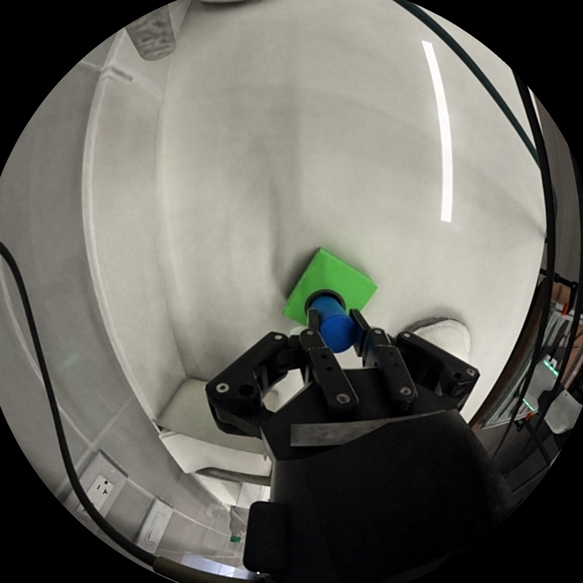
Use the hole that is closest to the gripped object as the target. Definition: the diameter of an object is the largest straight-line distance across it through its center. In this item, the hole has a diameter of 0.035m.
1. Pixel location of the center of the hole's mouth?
(325,308)

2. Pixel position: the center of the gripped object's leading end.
(324,311)

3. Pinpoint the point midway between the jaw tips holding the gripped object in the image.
(331,320)

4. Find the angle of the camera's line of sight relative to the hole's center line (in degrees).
25°

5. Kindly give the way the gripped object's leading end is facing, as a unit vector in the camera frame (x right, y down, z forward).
[0.00, -0.19, 0.98]

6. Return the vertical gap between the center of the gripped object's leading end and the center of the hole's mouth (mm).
5 mm

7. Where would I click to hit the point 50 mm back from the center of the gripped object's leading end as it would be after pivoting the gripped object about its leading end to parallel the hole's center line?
(326,339)

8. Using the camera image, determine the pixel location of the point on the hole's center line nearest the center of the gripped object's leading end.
(325,311)

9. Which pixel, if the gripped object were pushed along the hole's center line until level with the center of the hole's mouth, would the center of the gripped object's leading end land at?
(324,308)

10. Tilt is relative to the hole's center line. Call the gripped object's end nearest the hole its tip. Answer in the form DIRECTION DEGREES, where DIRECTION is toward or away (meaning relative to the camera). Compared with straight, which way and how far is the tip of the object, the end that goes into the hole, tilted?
away 9

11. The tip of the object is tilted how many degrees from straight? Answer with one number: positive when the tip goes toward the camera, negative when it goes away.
-9°

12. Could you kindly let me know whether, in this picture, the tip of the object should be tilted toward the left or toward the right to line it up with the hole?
The tip should be tilted toward the right.

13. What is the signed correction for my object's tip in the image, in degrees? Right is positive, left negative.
8°
